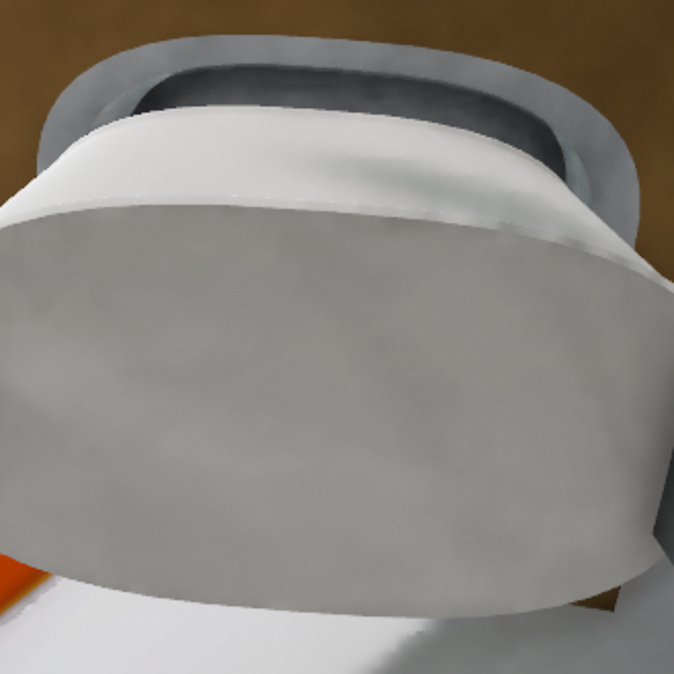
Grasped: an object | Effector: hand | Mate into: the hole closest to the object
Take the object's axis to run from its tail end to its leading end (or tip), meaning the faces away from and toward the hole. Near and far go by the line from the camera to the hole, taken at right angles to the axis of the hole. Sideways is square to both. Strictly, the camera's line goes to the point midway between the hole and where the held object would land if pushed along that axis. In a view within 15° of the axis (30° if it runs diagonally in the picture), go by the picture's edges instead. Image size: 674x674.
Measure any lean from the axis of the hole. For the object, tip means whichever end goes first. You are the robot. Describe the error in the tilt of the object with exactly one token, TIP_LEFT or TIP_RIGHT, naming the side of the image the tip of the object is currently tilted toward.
TIP_LEFT
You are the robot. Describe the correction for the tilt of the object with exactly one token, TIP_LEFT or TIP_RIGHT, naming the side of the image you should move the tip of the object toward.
TIP_RIGHT
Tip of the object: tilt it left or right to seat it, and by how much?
Right by 7°
